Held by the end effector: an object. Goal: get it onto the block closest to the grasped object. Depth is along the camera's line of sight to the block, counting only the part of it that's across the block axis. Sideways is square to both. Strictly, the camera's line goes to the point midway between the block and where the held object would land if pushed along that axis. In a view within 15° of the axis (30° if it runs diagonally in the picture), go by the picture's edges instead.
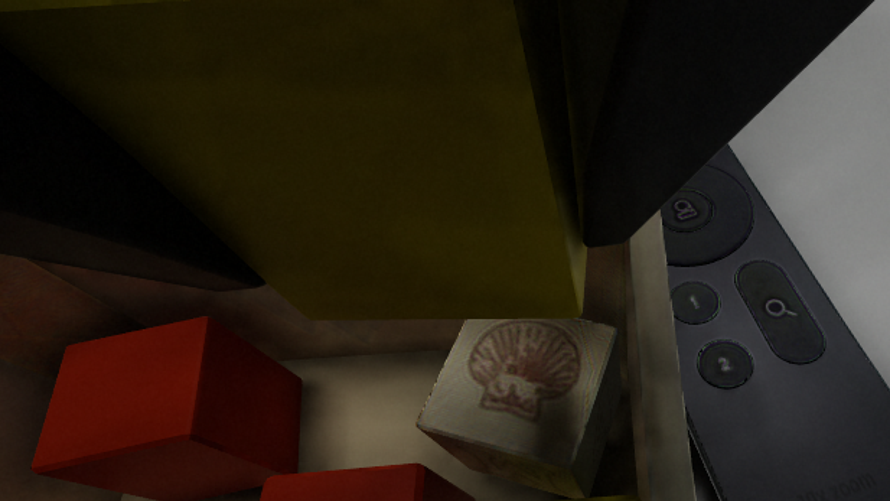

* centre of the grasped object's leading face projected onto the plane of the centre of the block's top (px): [528, 361]
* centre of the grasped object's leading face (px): [465, 216]
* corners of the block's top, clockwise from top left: [475, 293], [619, 325], [571, 470], [411, 426]
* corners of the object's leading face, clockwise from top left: [374, 135], [596, 127], [582, 321], [308, 322]
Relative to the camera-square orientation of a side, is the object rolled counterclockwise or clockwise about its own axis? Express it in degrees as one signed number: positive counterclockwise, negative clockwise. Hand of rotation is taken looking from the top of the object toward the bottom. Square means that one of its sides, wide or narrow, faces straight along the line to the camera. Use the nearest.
-27
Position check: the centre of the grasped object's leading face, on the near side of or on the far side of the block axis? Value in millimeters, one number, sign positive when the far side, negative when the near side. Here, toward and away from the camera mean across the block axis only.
1.5
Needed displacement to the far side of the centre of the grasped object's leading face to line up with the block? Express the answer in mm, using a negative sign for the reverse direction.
-1.5
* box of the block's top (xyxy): [411, 293, 619, 470]
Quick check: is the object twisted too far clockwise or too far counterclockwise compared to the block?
counterclockwise
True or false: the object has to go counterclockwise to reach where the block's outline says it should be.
False.
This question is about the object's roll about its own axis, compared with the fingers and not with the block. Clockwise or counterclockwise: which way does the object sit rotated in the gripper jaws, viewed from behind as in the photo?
Clockwise
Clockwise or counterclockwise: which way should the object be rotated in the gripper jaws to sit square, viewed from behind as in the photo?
Counterclockwise
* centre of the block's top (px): [519, 374]
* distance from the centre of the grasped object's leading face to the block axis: 3.0 mm
